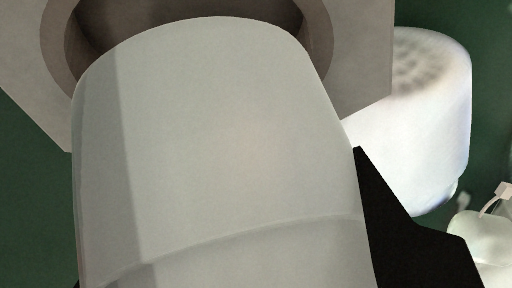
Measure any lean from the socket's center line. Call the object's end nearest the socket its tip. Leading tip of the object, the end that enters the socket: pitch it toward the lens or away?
Away

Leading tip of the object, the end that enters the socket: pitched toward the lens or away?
Toward the lens

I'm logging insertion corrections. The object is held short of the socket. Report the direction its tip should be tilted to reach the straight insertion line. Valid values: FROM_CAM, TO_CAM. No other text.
FROM_CAM

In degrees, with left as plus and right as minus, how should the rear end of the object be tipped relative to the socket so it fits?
+12°

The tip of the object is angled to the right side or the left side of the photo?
It is angled to the left side.
